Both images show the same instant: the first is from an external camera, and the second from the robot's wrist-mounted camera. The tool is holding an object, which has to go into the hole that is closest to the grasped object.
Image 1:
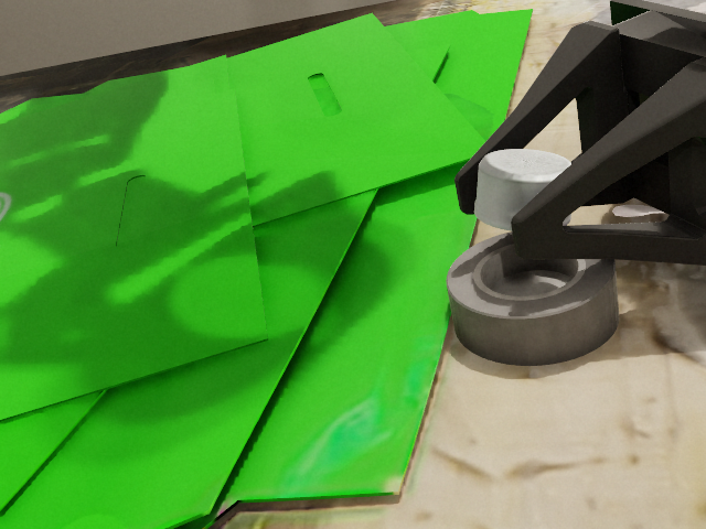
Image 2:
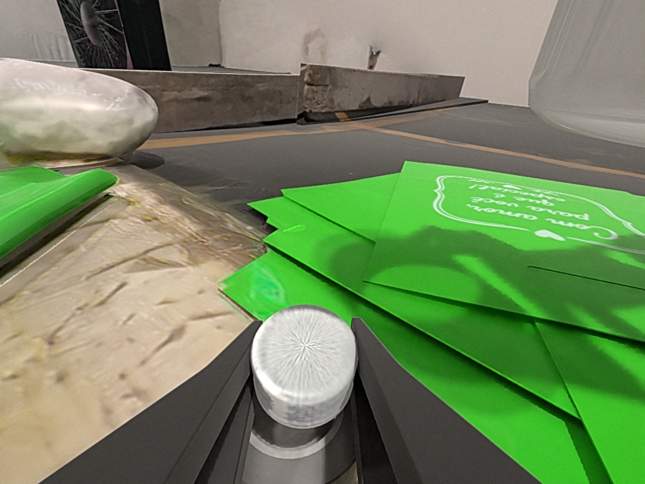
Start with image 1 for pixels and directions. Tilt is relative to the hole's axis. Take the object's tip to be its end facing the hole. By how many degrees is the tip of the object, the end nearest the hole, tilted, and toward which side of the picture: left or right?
12° to the left
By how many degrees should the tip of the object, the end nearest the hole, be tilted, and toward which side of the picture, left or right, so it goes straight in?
12° to the right
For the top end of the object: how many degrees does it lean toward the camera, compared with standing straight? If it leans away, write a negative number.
-7°
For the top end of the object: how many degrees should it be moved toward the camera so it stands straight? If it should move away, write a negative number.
+7°
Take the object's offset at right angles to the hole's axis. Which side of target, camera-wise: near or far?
Far.
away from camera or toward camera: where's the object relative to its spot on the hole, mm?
away from camera, 4.8 mm
